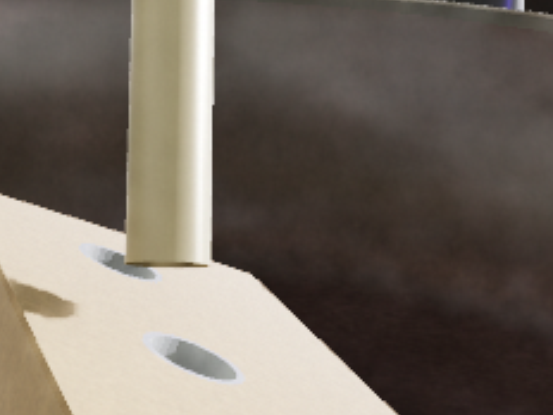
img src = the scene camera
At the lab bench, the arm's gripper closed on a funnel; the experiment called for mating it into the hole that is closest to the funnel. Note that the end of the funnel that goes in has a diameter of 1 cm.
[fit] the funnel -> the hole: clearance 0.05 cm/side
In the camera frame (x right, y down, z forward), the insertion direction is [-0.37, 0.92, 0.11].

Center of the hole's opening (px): (193,357)
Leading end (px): (167,264)
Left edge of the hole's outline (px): (149,339)
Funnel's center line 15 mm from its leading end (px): (170,138)
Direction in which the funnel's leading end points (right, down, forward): [-0.02, 0.98, -0.19]
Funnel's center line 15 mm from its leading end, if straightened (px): (215,146)
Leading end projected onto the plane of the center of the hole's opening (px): (139,333)
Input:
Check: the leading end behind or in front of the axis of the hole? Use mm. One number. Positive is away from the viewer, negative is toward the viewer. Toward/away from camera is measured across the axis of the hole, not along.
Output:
0.7
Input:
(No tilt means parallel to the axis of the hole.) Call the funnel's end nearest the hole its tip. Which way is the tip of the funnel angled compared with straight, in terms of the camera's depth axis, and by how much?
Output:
Toward the camera, 16.5°
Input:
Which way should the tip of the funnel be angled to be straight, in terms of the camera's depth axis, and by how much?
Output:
Away from the camera, 16.5°
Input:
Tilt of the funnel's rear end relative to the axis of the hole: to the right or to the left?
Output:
Left
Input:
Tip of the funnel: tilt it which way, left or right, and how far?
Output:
21.6° to the left
